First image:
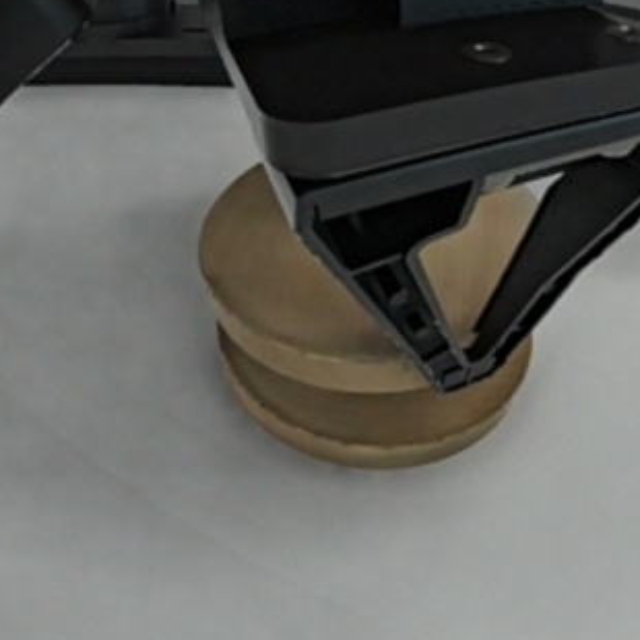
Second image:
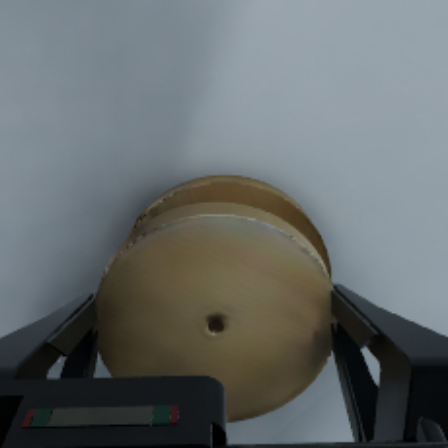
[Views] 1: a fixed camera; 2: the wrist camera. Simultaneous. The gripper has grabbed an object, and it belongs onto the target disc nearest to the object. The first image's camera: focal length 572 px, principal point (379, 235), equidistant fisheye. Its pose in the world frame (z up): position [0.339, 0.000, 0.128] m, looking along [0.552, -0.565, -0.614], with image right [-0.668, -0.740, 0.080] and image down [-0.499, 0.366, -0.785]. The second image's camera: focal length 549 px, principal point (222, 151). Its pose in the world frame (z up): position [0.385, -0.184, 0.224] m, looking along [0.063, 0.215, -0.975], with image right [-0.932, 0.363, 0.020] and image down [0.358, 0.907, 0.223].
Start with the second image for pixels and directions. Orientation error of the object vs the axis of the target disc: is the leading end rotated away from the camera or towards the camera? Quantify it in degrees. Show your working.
If it were straight, the object would be seen about 29° from end-on
It's seen about 34° from end-on
Its rear end leans 34 - 29 = 5° away from the camera, so its leading end points towards the camera
Final answer: 5° towards
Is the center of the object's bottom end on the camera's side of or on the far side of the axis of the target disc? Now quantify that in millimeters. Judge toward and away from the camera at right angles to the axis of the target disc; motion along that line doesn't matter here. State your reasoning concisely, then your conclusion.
The second image: leading end at (215, 309), target disc at (224, 286)
The first image: leading end at (375, 252), target disc at (377, 309)
Let g be the gap along the axis, d the offset away from the second image's camera, and s the offset to the right in the second image
s ≈ -3.9 mm
In the second image it looks 8.5 mm out along the axis: 0.45 g + 0.89 d + 0.02 s = 8.5
In the first image it looks 15.1 mm out along the axis: 0.7 g - 0.32 d - 0.63 s = 15.1
Solving: g = 18.2 mm, d = 0.4 mm
Final answer: 0.4 mm to the far side
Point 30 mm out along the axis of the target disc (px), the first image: (386, 225)
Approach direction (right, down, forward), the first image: [-0.08, 0.79, 0.61]
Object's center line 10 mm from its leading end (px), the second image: (215, 325)
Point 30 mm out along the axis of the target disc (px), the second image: (226, 323)
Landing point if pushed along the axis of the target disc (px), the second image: (215, 287)
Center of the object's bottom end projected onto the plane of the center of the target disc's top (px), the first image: (370, 300)
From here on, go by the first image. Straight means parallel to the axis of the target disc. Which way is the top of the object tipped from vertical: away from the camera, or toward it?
toward
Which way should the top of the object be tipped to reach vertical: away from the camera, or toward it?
away
